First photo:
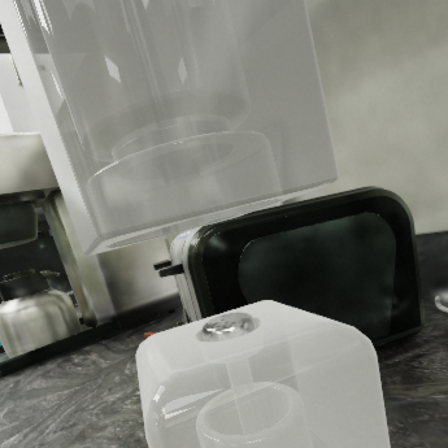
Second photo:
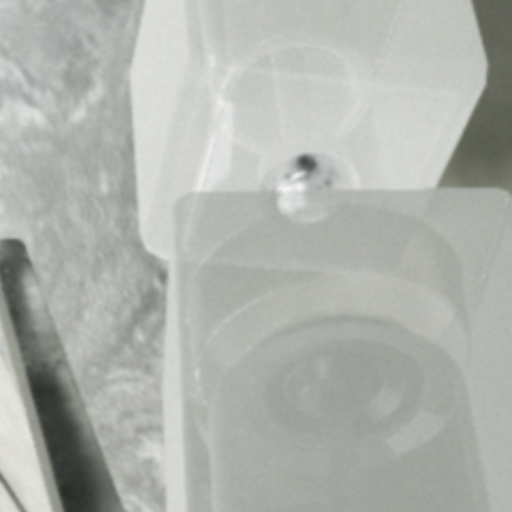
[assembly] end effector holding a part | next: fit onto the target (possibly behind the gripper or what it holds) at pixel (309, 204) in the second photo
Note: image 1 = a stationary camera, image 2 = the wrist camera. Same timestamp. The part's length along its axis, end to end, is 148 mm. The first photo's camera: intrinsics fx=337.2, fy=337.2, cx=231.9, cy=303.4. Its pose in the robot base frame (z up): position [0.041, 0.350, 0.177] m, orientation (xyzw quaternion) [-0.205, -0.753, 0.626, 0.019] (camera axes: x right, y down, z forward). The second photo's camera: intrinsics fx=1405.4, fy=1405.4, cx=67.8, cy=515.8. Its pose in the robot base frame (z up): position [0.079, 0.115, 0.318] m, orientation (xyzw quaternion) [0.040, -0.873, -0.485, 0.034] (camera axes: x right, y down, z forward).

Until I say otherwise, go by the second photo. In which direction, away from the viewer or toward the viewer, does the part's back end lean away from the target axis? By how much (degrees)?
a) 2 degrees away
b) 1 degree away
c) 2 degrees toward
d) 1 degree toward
c
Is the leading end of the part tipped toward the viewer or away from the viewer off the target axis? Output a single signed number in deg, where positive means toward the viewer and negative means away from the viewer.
-2
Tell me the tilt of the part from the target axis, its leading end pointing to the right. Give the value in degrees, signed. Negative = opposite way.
1
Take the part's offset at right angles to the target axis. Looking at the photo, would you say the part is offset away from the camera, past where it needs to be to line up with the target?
No
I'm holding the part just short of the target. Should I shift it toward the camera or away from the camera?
I should shift it away from the camera.
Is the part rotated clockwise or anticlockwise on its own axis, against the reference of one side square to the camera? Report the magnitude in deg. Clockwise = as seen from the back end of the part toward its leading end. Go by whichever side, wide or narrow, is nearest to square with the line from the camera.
Clockwise, 12 degrees
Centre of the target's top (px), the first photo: (225, 316)
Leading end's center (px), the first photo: (195, 224)
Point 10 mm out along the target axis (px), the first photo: (215, 275)
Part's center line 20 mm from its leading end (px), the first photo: (169, 132)
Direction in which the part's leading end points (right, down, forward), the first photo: [0.26, 0.94, 0.21]
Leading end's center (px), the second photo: (322, 302)
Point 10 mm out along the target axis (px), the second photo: (316, 251)
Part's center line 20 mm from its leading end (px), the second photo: (335, 408)
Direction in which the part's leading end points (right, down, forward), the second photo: [0.01, -0.84, 0.55]
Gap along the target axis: 22.3 mm
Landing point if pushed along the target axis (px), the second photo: (306, 194)
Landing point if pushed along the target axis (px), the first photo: (219, 316)
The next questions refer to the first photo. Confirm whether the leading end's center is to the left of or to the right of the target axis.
Left
